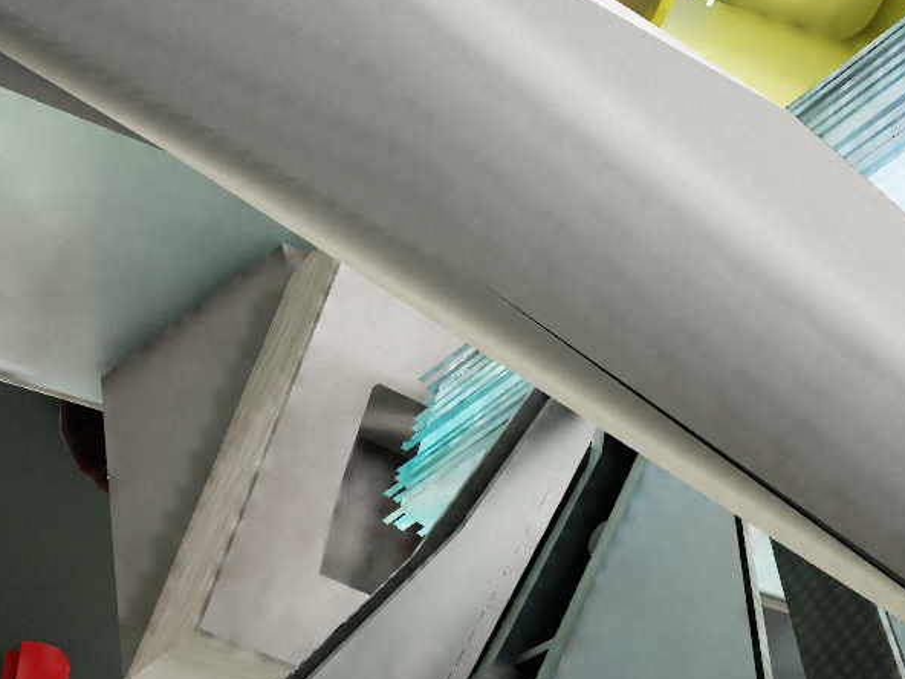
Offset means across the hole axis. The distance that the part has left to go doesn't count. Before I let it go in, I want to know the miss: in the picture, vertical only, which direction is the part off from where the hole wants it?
Up

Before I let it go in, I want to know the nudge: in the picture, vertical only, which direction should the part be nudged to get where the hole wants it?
Down

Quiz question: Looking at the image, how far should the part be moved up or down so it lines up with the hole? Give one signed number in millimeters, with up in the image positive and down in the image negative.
-2.4 mm

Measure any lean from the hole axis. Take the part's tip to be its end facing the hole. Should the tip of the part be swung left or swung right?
It should be swung right.

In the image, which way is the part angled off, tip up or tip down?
Tip down

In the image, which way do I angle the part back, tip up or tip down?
Tip up

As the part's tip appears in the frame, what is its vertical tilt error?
Tip tilted down

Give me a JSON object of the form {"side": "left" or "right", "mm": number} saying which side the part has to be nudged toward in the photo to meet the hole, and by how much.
{"side": "left", "mm": 3.0}

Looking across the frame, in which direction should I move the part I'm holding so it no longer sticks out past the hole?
To the left.

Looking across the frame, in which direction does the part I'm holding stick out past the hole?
To the right.

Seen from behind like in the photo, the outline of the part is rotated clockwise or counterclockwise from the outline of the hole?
clockwise

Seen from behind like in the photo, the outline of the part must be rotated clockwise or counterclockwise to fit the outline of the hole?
counterclockwise
